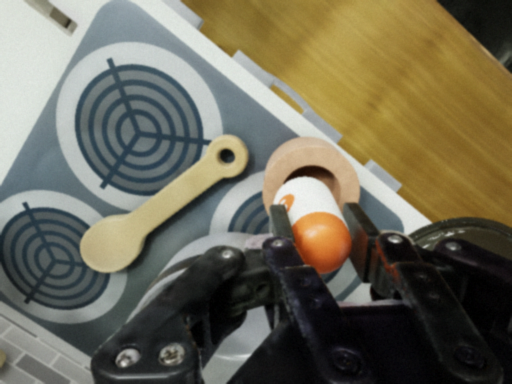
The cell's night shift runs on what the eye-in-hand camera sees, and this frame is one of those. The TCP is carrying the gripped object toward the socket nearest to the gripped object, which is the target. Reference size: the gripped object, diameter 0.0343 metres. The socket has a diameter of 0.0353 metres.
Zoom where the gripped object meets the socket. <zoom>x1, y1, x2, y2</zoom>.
<zoom>230, 150, 370, 290</zoom>
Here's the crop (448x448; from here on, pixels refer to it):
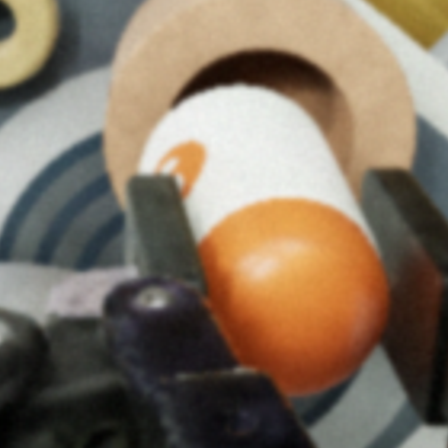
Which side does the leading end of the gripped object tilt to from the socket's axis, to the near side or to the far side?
near side
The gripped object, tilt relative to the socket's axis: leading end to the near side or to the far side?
near side
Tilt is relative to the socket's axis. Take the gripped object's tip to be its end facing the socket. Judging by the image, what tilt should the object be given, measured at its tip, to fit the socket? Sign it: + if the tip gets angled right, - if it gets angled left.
4°
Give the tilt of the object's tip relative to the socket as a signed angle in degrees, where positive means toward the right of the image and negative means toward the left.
-4°
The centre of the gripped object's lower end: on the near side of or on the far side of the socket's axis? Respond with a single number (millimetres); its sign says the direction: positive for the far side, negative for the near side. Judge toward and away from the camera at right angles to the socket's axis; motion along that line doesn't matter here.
2.1
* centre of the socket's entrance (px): [258, 140]
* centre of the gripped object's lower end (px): [232, 173]
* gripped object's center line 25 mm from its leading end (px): [256, 229]
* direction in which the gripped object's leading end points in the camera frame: [-0.03, -0.33, 0.94]
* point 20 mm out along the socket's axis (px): [269, 176]
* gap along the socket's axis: 7.7 mm
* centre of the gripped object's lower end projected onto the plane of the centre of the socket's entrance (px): [229, 159]
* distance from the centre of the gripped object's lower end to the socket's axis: 6.5 mm
